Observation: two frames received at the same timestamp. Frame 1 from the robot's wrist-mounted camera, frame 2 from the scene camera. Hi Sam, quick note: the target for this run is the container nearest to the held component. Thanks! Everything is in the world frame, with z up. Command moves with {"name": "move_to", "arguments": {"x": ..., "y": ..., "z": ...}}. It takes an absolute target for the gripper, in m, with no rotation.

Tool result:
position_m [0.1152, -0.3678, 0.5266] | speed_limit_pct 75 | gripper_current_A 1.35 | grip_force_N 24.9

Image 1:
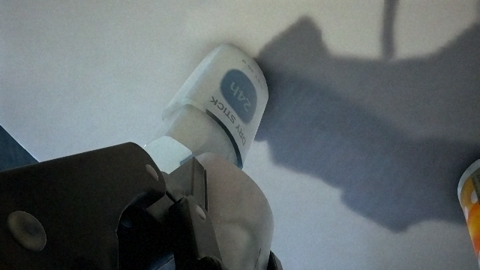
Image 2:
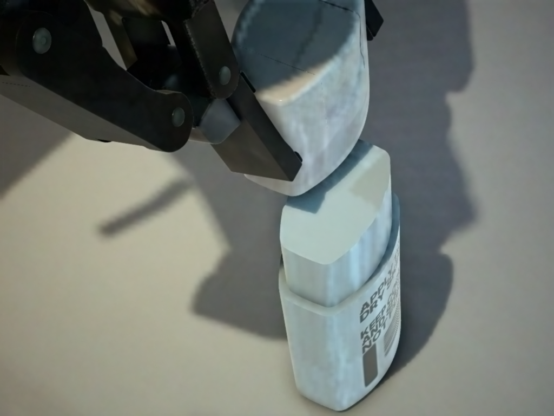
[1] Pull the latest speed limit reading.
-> 75%
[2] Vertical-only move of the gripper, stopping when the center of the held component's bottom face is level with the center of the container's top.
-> {"name": "move_to", "arguments": {"x": 0.1152, "y": -0.3678, "z": 0.5200}}
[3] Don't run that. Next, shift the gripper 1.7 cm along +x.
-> {"name": "move_to", "arguments": {"x": 0.1322, "y": -0.3678, "z": 0.5266}}
